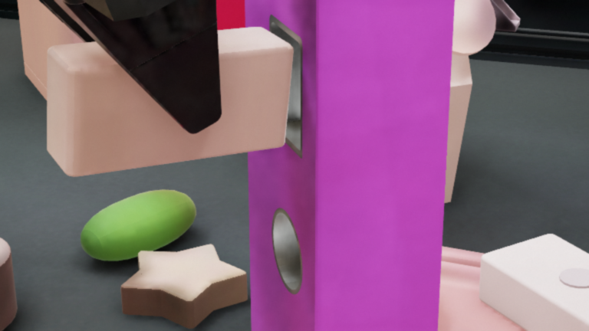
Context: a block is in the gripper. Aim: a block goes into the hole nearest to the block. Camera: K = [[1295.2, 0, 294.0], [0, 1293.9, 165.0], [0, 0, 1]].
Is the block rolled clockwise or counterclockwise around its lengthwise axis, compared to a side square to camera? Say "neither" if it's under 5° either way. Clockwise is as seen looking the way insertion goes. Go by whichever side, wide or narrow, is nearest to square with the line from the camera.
clockwise
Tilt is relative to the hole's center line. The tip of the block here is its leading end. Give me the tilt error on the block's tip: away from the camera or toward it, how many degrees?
Away from the camera, 10°
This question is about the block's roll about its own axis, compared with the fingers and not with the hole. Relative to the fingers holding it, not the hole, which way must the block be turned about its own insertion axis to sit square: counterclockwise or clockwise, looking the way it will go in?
Counterclockwise
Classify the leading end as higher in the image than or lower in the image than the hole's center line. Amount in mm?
0 mm
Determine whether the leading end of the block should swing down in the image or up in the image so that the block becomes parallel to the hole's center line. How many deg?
up, 1°
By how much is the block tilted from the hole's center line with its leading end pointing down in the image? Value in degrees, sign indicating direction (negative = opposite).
1
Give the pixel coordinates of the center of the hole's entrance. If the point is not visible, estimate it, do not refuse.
(285, 85)
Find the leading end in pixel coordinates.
(275, 85)
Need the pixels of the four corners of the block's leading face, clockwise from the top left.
(262, 23), (297, 45), (288, 147), (255, 121)
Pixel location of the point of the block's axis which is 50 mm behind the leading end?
(126, 102)
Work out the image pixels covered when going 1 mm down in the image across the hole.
3.2
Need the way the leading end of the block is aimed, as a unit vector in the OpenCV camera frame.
[0.87, -0.13, 0.47]
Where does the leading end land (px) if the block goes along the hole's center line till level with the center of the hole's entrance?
(285, 84)
